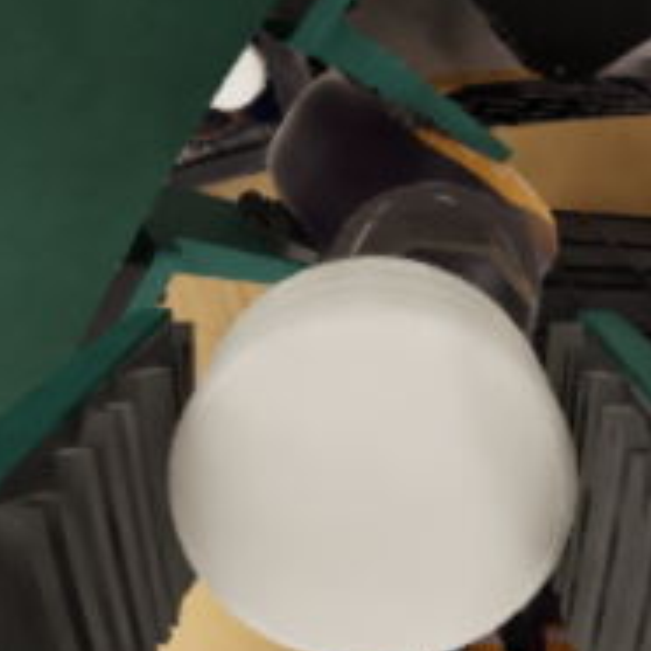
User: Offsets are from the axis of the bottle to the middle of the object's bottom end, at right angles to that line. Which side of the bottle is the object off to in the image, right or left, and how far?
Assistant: Left, 9 mm
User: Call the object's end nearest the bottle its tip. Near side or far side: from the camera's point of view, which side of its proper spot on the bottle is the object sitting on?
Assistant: Near side
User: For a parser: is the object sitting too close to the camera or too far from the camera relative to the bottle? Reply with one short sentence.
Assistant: It is too close to the camera.
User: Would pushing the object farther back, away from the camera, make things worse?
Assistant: No
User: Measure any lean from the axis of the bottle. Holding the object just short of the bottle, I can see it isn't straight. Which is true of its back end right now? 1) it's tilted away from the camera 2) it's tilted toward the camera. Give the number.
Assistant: 2
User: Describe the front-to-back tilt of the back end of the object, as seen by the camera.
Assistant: Leaning toward the camera
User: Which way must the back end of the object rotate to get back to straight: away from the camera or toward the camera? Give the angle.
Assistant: Away from the camera, 7.2°
